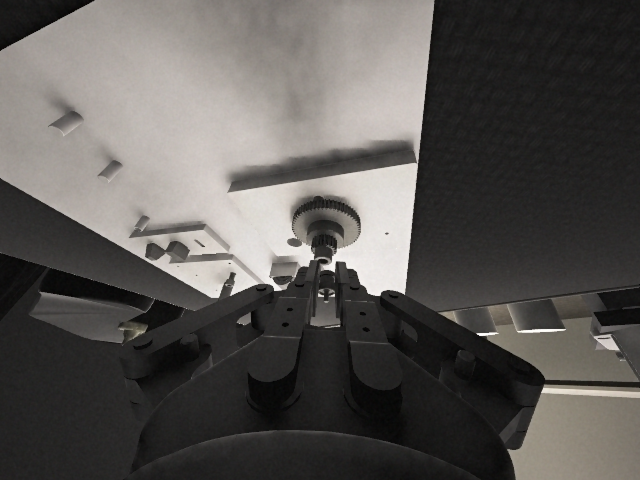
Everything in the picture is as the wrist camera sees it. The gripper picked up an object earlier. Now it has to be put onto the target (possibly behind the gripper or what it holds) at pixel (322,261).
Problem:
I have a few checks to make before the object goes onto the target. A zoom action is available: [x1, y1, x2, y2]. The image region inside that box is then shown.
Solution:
[270, 230, 370, 330]
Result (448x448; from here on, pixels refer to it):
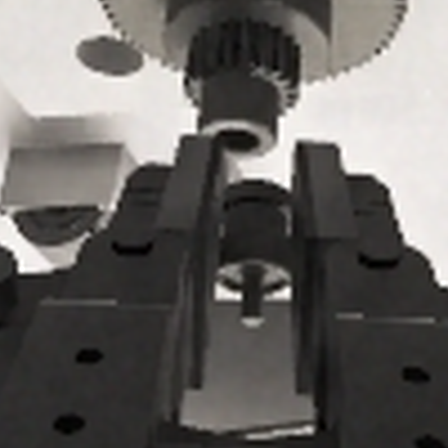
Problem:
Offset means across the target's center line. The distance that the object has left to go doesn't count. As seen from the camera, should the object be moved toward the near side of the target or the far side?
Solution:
far
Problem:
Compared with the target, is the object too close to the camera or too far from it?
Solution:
Too close
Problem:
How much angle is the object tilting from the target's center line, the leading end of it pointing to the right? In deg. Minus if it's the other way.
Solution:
-1
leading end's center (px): (257, 199)
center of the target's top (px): (236, 141)
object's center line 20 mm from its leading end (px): (251, 311)
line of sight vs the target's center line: 61°
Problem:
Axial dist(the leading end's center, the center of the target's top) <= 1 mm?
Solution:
no
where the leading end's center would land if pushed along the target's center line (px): (263, 117)
